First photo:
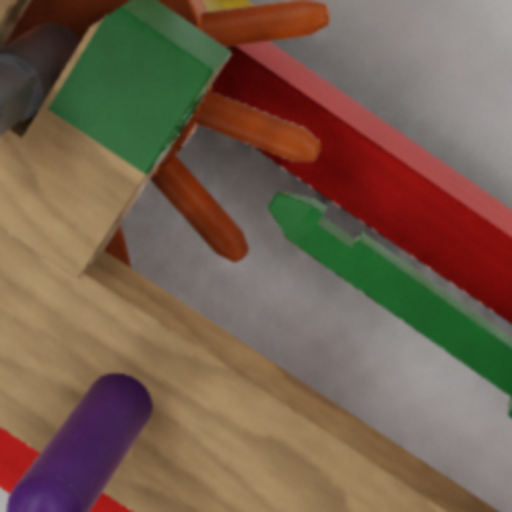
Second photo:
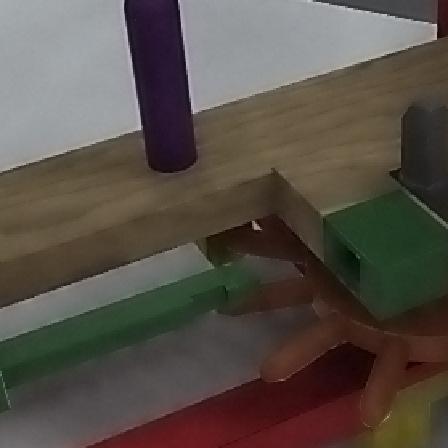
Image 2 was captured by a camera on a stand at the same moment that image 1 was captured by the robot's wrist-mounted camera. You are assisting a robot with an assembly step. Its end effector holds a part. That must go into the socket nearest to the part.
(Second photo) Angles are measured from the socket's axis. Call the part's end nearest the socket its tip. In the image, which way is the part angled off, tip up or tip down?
Tip down
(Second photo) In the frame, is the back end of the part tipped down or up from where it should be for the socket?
up
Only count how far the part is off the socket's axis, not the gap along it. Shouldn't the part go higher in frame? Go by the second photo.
No
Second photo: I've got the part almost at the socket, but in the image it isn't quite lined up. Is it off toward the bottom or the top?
top
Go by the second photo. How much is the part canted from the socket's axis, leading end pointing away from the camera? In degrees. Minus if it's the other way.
0
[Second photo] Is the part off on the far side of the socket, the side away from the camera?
No
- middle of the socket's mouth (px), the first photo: (184, 120)
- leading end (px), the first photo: (273, 199)
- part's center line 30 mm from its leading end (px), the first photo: (484, 348)
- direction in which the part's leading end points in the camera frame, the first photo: [-0.80, -0.58, -0.15]
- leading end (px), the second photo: (258, 276)
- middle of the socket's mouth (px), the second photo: (346, 263)
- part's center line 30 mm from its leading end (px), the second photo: (45, 350)
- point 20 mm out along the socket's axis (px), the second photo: (218, 314)
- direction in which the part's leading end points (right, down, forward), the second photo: [0.90, -0.30, 0.30]
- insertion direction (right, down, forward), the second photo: [0.89, -0.32, 0.31]
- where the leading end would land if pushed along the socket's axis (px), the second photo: (342, 243)
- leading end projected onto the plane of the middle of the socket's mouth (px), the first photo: (174, 133)
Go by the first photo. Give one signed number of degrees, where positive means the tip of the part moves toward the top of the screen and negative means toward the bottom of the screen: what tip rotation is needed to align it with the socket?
-2
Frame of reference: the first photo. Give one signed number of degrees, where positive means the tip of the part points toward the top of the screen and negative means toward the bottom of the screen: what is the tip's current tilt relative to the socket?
2
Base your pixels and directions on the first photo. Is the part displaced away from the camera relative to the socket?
No
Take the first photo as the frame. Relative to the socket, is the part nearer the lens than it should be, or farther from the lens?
Nearer
